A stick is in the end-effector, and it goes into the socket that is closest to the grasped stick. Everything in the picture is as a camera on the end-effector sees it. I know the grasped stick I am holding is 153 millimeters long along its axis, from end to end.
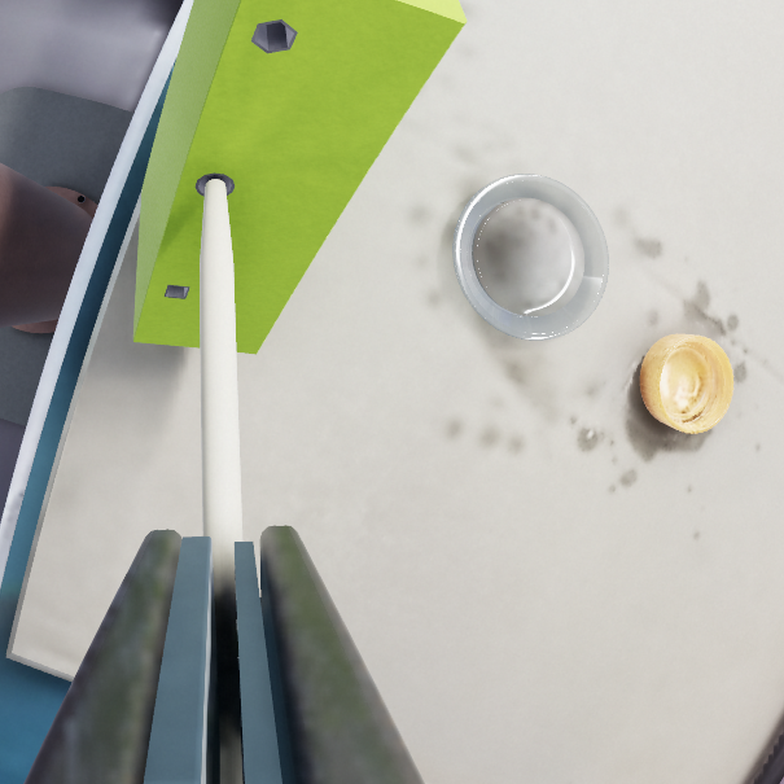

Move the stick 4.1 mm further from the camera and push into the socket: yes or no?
No. Swing the stick's rear end 5.4 deg further from the camera, pivoting on its leading end. Then make that move, and push it straight in.

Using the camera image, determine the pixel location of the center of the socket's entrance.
[215, 186]

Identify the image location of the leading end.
[215, 184]

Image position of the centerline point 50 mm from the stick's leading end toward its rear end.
[220, 451]

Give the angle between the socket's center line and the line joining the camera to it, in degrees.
46.4 deg

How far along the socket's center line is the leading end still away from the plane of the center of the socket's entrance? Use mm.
3.5 mm

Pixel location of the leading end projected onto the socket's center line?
[215, 201]

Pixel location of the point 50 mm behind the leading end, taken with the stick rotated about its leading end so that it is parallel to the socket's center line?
[218, 466]

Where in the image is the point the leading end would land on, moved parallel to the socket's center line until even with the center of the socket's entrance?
[215, 169]
